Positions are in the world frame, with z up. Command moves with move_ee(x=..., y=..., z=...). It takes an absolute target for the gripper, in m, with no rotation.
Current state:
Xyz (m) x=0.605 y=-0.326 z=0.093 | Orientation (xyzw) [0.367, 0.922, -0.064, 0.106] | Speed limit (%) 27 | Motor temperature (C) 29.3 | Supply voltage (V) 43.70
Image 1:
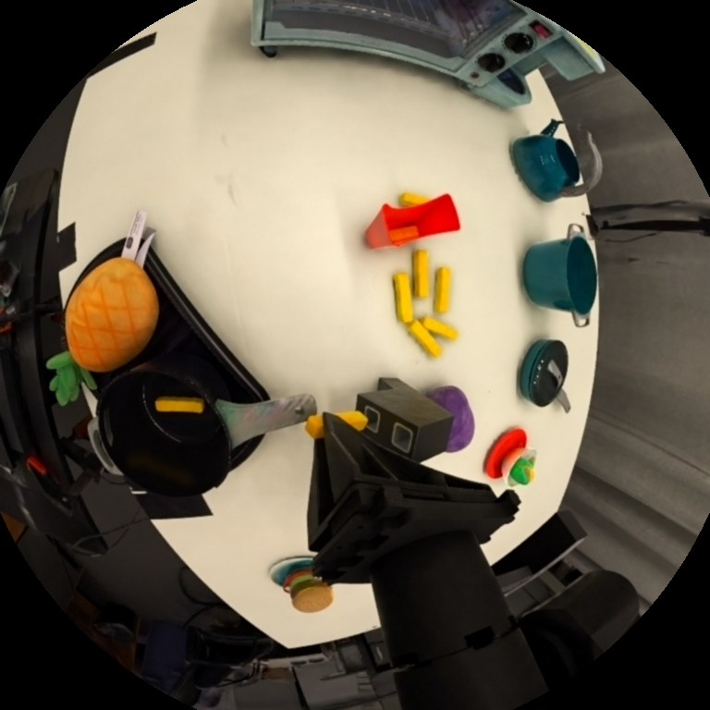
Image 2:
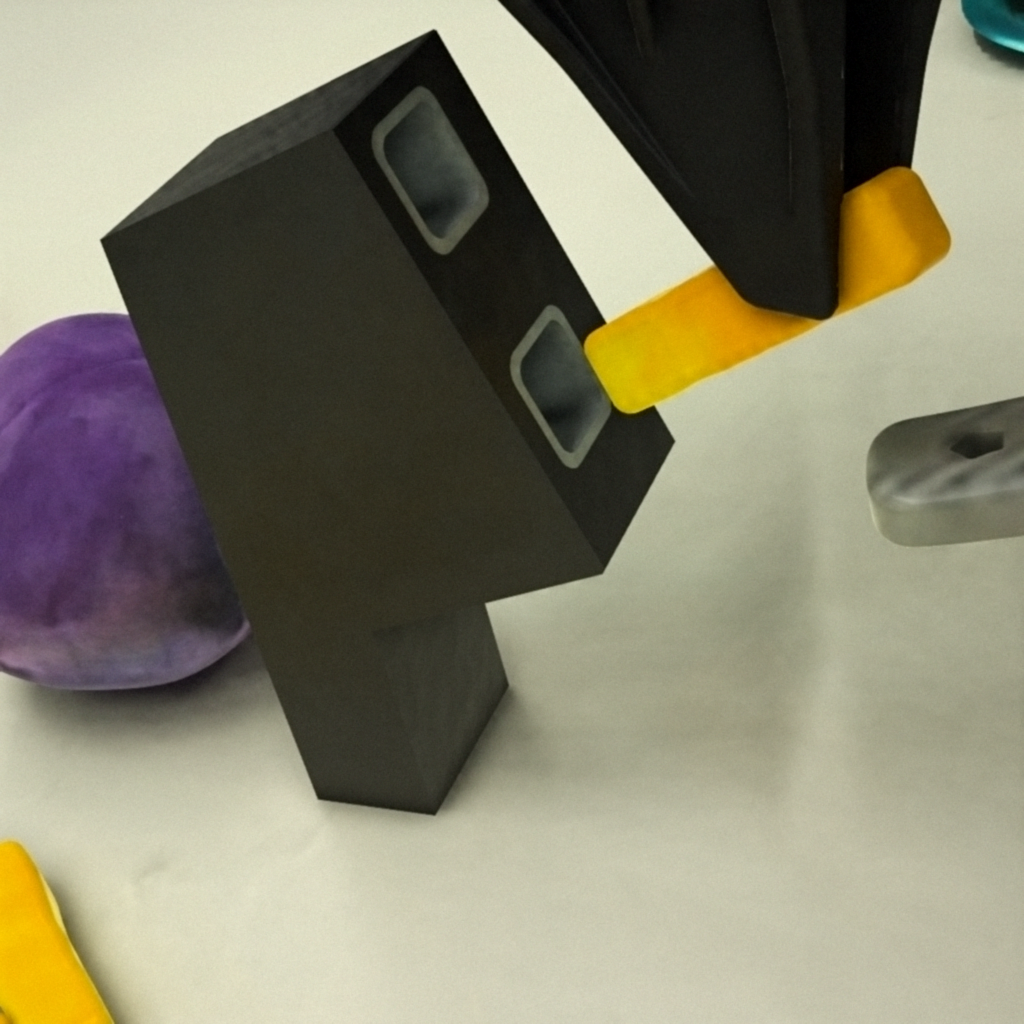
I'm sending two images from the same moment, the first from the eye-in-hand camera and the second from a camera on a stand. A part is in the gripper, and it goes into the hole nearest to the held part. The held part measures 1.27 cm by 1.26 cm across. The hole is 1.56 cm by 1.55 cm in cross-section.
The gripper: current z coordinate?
0.093 m

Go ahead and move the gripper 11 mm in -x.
move_ee(x=0.594, y=-0.326, z=0.093)
